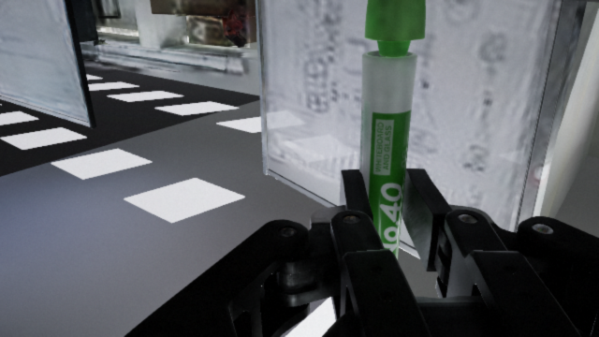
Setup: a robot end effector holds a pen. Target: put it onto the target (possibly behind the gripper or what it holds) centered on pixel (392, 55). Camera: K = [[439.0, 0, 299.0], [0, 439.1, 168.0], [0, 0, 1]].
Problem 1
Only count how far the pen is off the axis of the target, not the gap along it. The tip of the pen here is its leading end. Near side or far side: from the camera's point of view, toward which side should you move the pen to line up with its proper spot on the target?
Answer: Near side

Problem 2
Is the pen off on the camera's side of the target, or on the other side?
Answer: the other side

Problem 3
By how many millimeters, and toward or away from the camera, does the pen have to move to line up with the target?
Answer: 6.7 mm toward the camera.

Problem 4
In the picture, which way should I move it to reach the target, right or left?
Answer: right

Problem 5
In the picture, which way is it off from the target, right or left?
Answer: left

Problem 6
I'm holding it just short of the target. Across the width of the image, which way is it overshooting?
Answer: To the left.
